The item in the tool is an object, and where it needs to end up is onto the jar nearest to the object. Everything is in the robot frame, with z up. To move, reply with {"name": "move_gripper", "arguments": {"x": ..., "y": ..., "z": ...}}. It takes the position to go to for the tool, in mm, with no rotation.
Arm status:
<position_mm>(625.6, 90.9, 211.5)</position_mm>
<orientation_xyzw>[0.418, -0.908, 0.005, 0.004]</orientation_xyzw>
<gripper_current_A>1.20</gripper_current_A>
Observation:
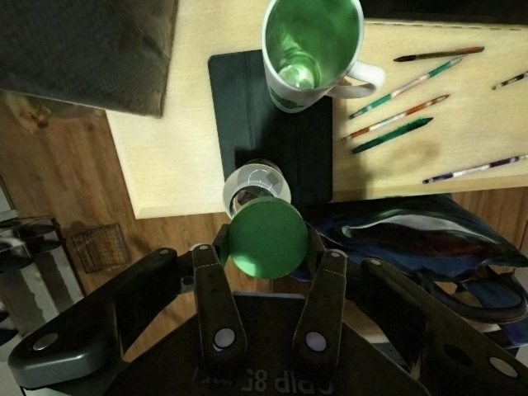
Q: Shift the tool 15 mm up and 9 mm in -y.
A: {"name": "move_gripper", "arguments": {"x": 625.6, "y": 81.9, "z": 226.5}}

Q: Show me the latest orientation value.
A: [0.418, -0.908, 0.005, 0.004]
